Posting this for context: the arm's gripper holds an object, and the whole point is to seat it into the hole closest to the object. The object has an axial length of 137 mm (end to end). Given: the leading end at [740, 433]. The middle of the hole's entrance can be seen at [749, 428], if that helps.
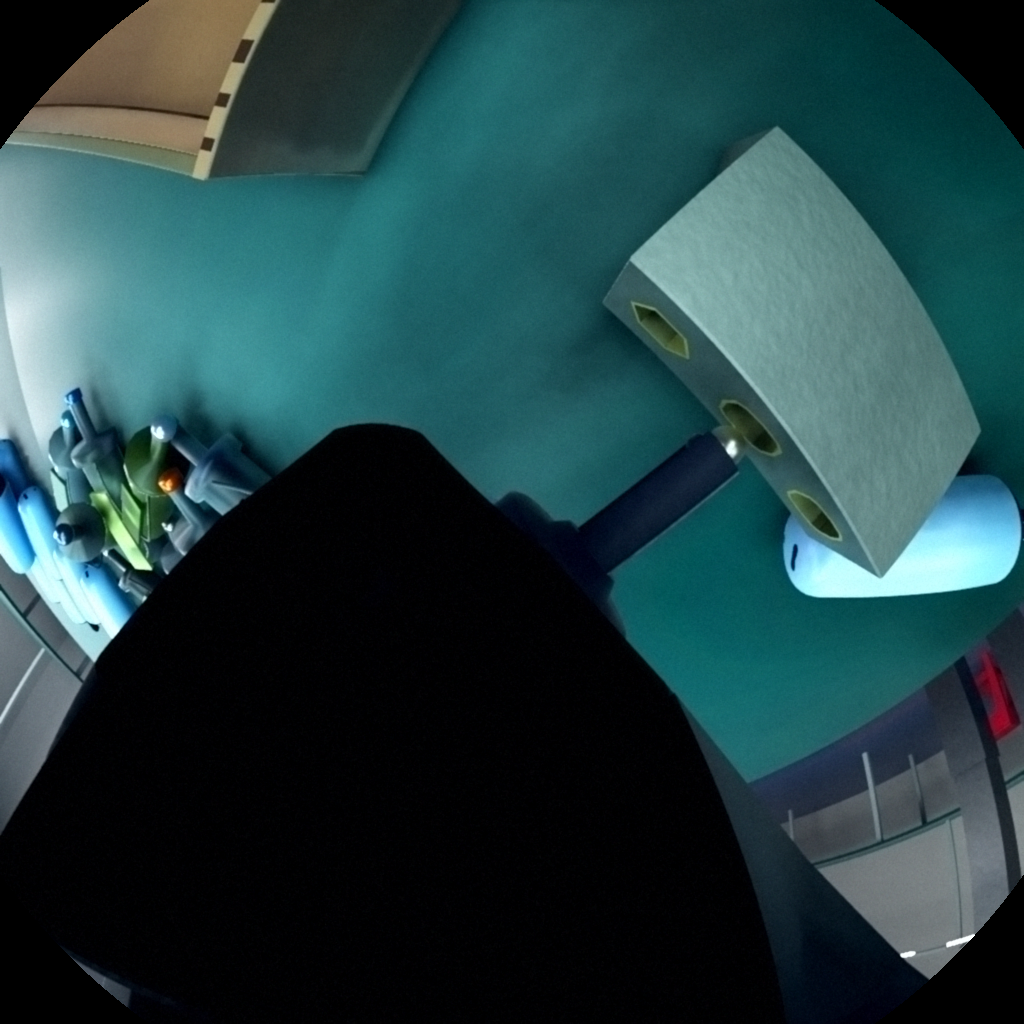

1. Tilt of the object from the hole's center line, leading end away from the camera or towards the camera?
away
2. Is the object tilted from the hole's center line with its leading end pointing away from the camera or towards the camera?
away
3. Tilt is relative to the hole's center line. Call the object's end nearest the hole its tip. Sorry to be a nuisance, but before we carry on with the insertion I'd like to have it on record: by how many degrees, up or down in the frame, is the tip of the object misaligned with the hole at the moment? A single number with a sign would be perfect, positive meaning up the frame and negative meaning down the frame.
-8°
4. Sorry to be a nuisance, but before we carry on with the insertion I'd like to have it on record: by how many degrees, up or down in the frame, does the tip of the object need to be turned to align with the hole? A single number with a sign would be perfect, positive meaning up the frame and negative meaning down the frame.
+8°
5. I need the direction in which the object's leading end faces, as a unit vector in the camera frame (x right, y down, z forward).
[0.77, -0.61, -0.20]
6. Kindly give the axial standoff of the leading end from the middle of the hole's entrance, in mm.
2.1 mm
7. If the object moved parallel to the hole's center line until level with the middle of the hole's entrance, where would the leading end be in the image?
[747, 426]
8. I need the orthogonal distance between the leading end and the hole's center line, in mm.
0.5 mm
